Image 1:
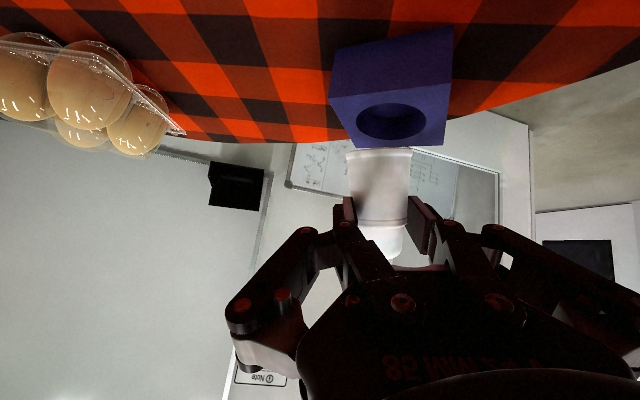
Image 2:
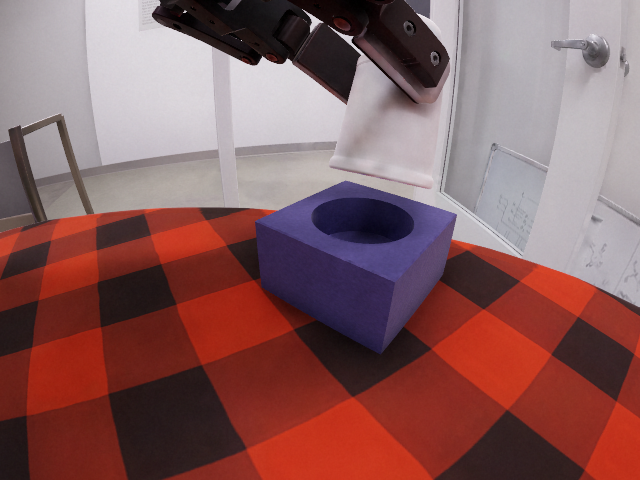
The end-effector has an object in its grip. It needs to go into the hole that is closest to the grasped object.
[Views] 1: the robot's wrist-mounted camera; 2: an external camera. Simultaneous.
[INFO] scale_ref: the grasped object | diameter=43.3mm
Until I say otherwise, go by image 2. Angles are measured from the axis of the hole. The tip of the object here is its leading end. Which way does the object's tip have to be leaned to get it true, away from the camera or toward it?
Away
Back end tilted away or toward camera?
away
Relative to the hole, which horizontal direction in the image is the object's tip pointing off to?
Left
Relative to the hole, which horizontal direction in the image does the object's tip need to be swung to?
Right
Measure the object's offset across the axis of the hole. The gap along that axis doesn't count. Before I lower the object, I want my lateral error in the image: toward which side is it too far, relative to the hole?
The right.
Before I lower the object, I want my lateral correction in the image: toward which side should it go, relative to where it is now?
The left.
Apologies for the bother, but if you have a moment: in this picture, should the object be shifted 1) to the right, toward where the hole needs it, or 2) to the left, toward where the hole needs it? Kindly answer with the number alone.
2
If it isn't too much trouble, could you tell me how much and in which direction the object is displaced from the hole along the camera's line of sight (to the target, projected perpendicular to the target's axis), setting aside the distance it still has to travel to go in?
2 mm toward the camera
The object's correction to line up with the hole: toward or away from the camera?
Away
